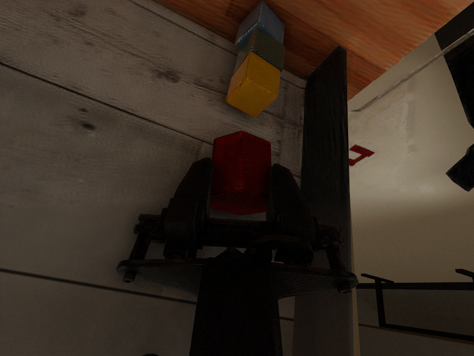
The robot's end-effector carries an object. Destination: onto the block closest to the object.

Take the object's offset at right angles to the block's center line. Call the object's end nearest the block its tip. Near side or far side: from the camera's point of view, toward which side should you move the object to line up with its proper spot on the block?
Near side
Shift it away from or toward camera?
Toward
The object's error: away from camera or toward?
Away from the camera.
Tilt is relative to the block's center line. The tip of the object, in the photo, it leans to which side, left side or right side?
left
